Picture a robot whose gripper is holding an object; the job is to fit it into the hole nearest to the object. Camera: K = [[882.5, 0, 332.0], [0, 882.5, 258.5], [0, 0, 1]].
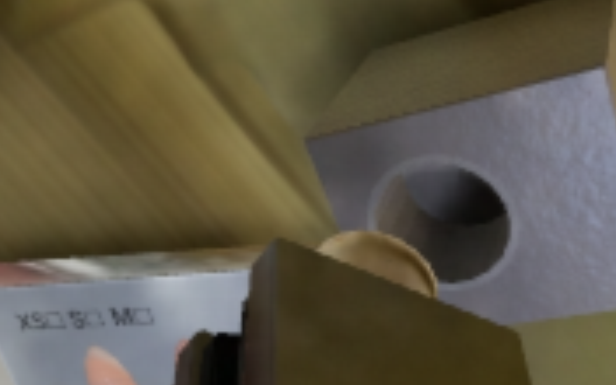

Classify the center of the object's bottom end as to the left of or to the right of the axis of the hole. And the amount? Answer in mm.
left, 4.0 mm

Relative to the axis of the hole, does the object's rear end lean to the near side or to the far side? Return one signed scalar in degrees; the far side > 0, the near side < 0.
+5

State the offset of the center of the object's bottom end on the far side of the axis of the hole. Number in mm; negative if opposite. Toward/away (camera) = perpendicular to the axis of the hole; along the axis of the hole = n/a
-4.7

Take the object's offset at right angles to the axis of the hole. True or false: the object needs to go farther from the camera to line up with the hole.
True

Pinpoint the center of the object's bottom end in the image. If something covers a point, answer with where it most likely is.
(372, 284)

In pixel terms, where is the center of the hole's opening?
(441, 225)

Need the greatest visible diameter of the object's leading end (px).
132 px

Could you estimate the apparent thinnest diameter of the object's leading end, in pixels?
99 px

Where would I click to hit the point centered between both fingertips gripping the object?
(348, 353)

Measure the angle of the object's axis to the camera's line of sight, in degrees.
41 degrees

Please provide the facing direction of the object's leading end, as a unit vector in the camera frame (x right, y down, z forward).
[0.28, -0.59, 0.76]

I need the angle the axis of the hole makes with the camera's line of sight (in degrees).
31 degrees

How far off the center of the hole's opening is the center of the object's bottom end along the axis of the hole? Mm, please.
21.9 mm

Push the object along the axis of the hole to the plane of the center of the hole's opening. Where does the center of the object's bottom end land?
(422, 178)

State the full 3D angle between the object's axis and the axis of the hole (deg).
5 degrees
